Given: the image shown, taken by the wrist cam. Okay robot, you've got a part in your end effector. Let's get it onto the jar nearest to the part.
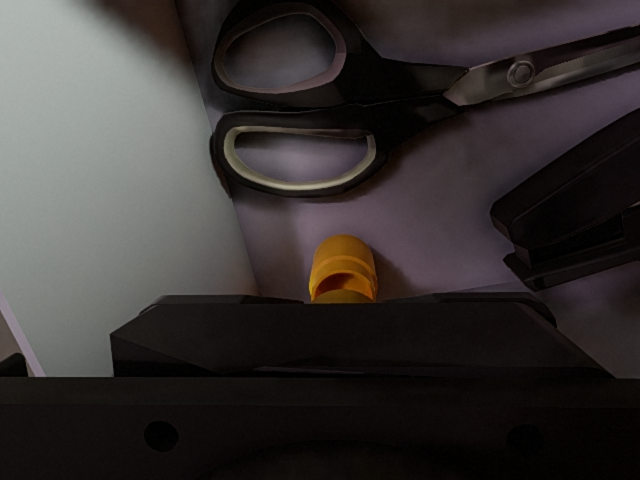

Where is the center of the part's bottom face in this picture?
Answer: (342,328)
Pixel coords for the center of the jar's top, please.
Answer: (343,299)
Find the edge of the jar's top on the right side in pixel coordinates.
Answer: (376,299)
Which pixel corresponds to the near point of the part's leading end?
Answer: (342,289)
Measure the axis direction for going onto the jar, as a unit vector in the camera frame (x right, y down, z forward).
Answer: [0.05, -0.34, 0.94]
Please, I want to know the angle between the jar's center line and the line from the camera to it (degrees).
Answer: 28°
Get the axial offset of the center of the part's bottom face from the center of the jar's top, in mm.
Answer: 19.8 mm
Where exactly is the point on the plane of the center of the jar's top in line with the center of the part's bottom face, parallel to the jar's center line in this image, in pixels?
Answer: (342,299)
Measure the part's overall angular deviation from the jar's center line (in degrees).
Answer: 2°
